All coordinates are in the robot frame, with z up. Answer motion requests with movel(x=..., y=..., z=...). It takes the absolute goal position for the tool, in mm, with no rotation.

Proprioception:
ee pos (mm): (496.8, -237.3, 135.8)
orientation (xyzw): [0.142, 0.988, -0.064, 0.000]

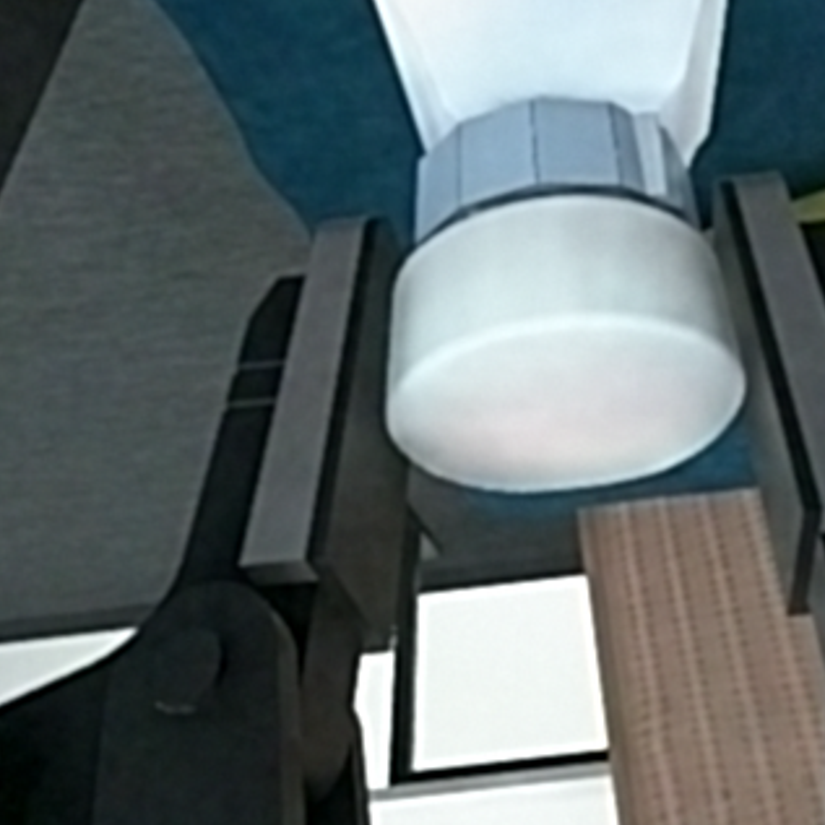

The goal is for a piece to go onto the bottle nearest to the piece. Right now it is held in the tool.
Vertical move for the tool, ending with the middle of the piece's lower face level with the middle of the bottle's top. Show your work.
Now at (496.8, -237.3, 135.8)
Move by (0.0, 0.0, -2.5)
x: 496.8 + 0.0 = 496.8
y: -237.3 + 0.0 = -237.3
z: 135.8 - 2.5 = 133.3
Answer: movel(x=496.8, y=-237.3, z=133.3)
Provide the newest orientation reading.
[0.142, 0.988, -0.064, 0.000]
